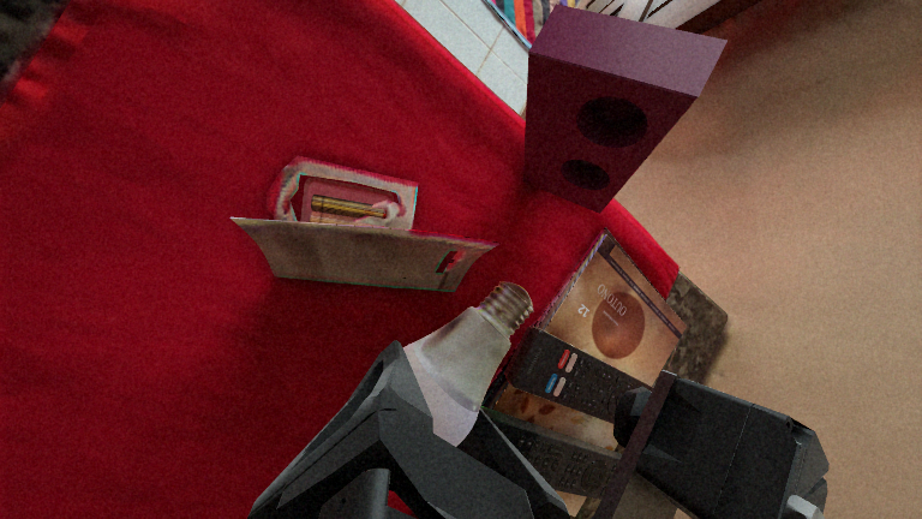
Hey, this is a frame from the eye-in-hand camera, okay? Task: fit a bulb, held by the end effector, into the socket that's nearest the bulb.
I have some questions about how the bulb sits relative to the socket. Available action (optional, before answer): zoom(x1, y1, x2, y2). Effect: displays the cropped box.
zoom(290, 110, 680, 500)
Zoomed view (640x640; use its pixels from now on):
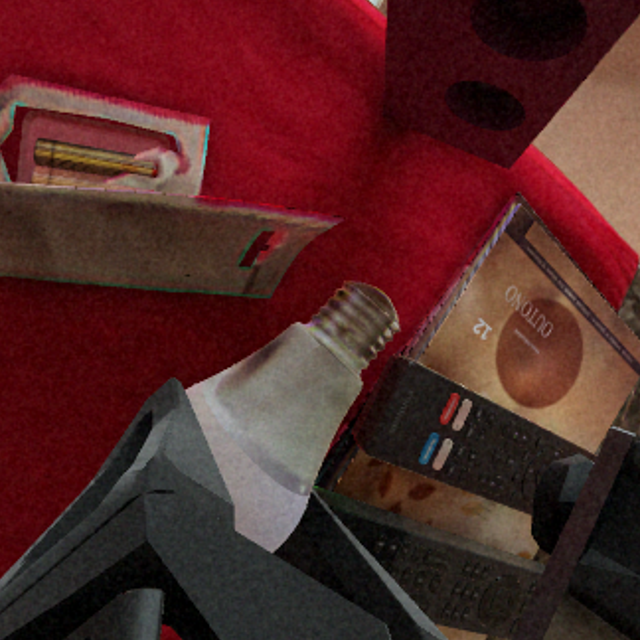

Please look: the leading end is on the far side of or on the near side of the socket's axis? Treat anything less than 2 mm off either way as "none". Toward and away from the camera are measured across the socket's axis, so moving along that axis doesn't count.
none

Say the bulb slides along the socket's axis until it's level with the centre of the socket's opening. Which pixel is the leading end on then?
(482, 107)

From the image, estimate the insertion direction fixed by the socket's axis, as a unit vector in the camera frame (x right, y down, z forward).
[0.49, -0.87, 0.07]

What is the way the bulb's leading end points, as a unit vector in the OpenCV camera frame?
[0.68, -0.72, 0.09]

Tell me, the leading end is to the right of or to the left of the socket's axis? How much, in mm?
left, 0.1 mm

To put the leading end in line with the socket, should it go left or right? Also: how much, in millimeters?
right, 0.1 mm

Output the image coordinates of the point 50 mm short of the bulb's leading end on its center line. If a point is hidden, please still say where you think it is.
(287, 398)

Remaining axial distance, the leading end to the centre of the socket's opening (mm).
79.8 mm

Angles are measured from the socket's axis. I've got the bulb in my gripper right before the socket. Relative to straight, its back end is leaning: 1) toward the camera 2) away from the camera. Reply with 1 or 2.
1

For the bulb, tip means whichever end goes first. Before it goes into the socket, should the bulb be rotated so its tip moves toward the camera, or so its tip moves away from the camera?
It should be rotated so its tip moves toward the camera.

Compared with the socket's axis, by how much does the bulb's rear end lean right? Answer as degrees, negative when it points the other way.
-13.1

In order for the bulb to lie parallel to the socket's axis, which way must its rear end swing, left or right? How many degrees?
right, 13.1°

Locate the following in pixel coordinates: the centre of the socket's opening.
(483, 107)

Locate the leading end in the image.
(382, 293)
